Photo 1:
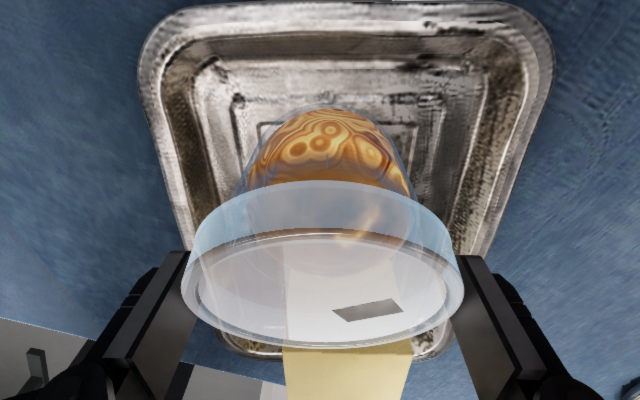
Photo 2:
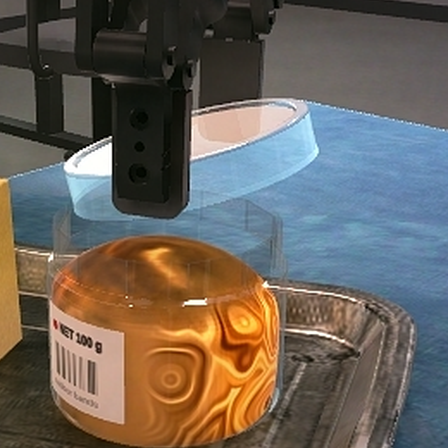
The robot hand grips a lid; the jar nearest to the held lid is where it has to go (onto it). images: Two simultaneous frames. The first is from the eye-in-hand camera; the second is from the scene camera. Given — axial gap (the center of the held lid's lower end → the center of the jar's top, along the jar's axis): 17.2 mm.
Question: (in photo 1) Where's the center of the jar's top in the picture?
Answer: (323, 251)
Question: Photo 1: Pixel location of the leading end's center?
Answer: (322, 267)
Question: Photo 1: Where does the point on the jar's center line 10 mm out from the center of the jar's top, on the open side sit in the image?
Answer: (323, 270)
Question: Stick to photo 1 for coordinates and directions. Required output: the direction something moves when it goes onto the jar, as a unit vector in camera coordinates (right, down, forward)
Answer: [0.03, -0.56, 0.83]
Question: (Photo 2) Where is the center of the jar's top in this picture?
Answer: (168, 222)
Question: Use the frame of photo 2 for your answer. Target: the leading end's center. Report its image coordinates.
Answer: (194, 176)
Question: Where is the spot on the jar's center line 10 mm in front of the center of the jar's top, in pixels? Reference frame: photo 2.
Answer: (168, 194)
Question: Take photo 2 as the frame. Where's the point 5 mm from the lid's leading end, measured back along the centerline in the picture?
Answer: (191, 162)
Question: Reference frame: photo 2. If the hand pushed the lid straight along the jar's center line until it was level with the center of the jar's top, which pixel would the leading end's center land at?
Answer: (193, 225)
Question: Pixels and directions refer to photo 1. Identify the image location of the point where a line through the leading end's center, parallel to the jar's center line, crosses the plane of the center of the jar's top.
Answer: (323, 234)
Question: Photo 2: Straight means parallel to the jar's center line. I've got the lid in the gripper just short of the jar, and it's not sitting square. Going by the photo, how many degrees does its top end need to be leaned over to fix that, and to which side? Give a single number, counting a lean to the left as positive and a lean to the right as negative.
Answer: -14°
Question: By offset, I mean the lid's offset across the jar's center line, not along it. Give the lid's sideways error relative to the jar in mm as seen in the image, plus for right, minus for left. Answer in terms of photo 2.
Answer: +8.8 mm
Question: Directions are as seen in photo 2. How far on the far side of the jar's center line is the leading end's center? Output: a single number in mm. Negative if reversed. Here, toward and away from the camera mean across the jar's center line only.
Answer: -2.5
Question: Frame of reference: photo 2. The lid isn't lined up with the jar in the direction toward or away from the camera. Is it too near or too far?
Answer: Too near
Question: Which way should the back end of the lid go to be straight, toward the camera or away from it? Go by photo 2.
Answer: Toward the camera, by 4°.
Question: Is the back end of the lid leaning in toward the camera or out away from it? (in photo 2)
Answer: away
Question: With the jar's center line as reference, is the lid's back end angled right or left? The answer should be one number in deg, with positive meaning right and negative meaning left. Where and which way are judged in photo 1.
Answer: 1
